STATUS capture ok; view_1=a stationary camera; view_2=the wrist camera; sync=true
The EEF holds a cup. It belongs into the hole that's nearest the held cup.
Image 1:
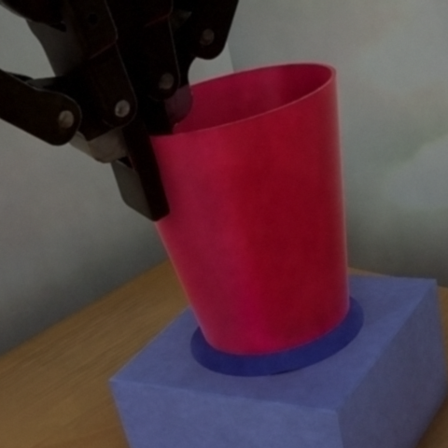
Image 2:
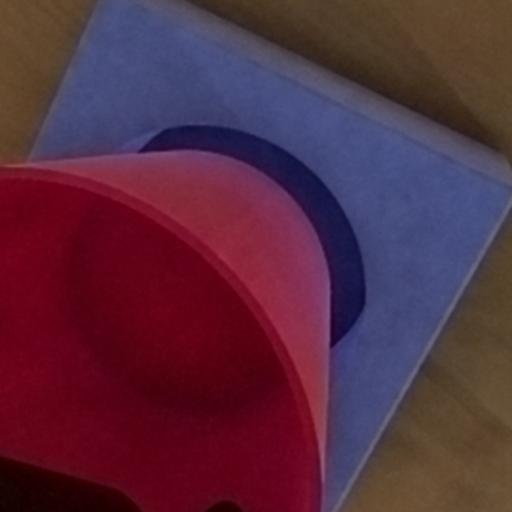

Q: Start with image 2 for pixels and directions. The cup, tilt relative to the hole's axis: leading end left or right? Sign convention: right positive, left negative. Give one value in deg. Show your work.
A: Leading end at (193, 283)
50 mm back along its center line: (113, 364)
If it were straight, that would be at (125, 357)
The difference has a component of 11.6 px left
At about 5.87 px/mm, that's 11.6 / 5.87 = 2.0 mm
Its tail end leans asin(2.0 / 50) = 2° that way, so its leading end points right
Answer: 2

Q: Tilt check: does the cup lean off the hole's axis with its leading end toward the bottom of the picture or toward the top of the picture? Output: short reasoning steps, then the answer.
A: Leading end at (193, 283)
50 mm back along its center line: (113, 364)
If it were straight, that would be at (125, 357)
The difference has a component of 8.2 px toward the bottom of the picture
At about 5.91 px/mm, that's 8.2 / 5.91 = 1.4 mm
Its tail end leans asin(1.4 / 50) = 2° that way, so its leading end points toward the top of the picture
Answer: up

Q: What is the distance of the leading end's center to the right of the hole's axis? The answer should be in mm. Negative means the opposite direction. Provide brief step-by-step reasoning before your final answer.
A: Leading end at (193, 283), hole at (202, 283)
Gap along the axis ≈ 4.0 mm
Pushed straight in, it lands at (197, 279)
Its miss has a component of 4.4 px left
Scale that way ≈ 4.65 px/mm
Offset = 4.4 / 4.65 = 0.9 mm
Answer: -0.9

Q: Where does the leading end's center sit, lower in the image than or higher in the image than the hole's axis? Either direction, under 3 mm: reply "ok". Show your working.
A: Leading end at (193, 283), hole at (202, 283)
Gap along the axis ≈ 4.0 mm
Pushed straight in, it lands at (197, 279)
Its miss has a component of 3.7 px toward the top of the picture
Scale that way ≈ 4.62 px/mm
Offset = 3.7 / 4.62 = 0.8 mm
Answer: ok
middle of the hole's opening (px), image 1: (275, 328)
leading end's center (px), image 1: (276, 317)
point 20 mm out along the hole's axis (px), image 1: (265, 282)
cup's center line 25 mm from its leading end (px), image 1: (261, 258)
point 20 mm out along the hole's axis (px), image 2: (179, 308)
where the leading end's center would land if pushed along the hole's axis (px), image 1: (277, 326)

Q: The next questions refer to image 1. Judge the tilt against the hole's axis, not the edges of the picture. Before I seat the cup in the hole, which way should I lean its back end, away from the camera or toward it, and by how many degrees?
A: Toward the camera, by 2 degrees.

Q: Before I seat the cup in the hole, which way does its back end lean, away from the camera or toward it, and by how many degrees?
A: Away from the camera, by 2 degrees.
